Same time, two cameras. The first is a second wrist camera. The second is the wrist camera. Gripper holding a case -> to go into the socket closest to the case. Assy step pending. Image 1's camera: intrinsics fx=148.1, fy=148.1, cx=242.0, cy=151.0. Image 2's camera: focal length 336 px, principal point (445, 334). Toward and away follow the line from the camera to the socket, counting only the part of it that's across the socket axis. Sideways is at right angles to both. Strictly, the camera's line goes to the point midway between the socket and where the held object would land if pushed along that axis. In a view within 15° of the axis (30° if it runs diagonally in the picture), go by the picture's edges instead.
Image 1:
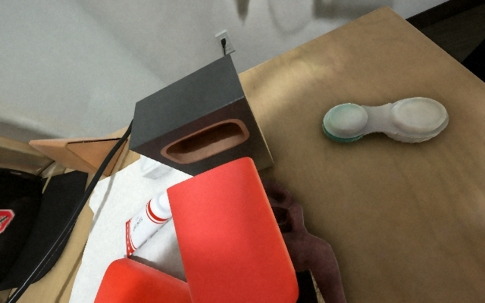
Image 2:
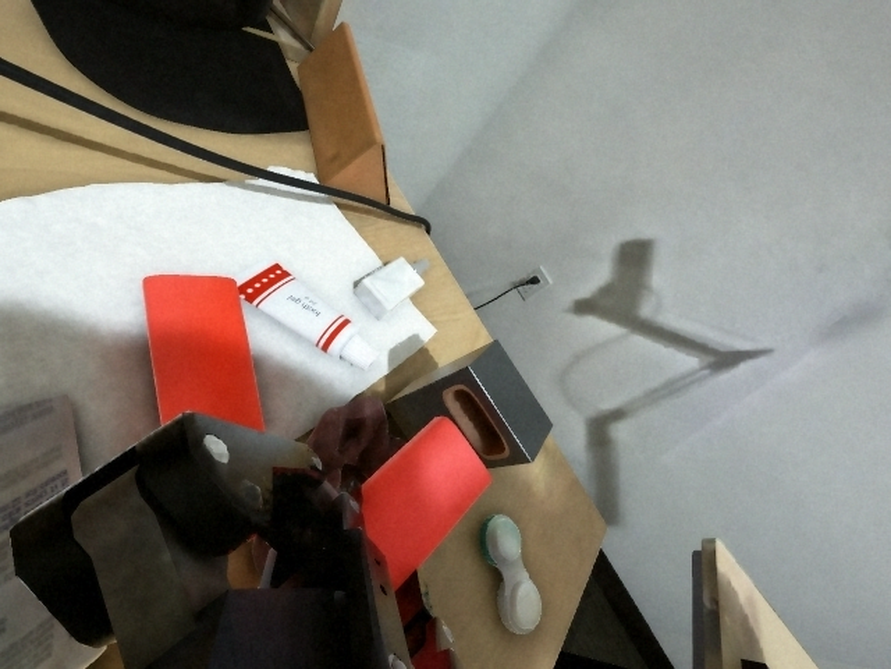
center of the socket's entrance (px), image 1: (206, 144)
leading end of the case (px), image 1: (210, 174)
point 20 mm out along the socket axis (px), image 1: (211, 178)
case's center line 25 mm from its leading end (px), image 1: (227, 229)
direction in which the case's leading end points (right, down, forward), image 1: [-0.34, -0.91, 0.24]
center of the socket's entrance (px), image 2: (474, 423)
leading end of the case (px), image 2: (462, 448)
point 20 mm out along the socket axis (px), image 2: (455, 446)
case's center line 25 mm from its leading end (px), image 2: (427, 485)
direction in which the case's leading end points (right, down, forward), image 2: [0.69, -0.52, 0.51]
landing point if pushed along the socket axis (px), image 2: (481, 425)
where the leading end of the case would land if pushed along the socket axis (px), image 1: (206, 140)

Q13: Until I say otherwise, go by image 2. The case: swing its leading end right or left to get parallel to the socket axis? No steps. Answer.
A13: left

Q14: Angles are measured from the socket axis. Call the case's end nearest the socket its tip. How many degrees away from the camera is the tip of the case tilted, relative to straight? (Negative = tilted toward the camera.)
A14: -15°

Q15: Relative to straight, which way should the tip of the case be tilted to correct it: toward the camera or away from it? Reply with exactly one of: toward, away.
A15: away

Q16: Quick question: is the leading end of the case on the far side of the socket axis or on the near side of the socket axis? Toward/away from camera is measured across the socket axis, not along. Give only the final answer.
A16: near side

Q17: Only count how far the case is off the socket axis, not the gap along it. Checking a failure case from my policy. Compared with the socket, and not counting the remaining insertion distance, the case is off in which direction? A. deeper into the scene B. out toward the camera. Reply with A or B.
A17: B

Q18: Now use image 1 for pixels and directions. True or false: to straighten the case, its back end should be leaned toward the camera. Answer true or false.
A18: true

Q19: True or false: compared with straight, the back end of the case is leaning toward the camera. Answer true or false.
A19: false

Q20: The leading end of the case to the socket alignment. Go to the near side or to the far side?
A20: far side

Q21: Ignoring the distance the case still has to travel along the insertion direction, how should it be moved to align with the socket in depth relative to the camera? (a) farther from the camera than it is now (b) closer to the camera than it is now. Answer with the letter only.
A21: a
